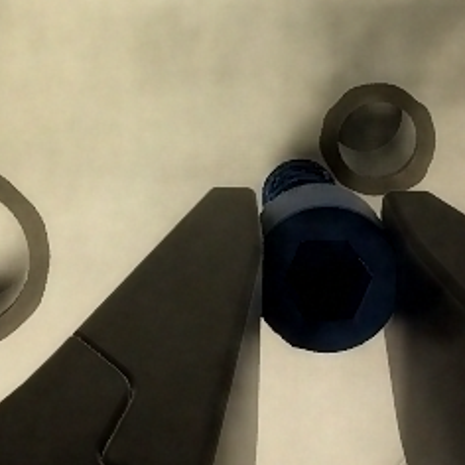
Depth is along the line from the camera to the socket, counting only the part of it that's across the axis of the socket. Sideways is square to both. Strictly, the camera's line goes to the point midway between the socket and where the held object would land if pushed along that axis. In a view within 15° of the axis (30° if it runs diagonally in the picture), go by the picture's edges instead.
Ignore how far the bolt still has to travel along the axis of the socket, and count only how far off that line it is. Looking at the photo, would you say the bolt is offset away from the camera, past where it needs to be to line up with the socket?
Yes

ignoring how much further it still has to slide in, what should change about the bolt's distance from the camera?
make it closer

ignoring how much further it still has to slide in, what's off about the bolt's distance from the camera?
it's too far

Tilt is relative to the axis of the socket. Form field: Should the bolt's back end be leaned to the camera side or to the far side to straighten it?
The back end should be leaned 5° to the far side.

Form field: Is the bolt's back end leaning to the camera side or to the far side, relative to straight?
The back end leans 5° to the camera side.

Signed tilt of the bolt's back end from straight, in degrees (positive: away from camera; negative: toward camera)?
-5°

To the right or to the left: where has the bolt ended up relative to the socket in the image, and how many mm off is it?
To the left, 10 mm
